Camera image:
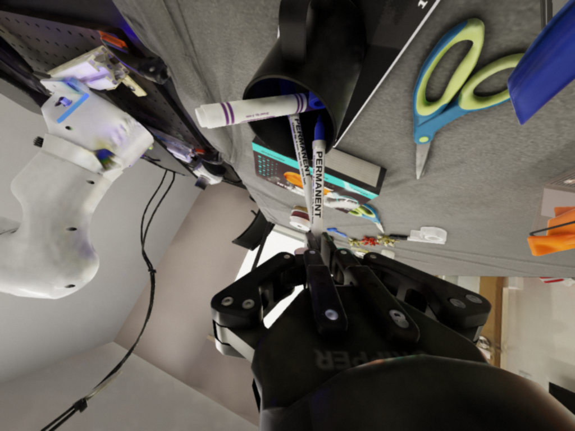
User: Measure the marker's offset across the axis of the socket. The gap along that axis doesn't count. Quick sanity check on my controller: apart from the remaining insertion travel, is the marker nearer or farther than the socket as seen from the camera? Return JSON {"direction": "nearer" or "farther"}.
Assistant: {"direction": "farther"}

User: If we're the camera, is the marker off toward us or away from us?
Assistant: away from us

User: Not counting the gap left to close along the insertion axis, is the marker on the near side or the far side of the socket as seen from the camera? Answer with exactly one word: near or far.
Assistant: far
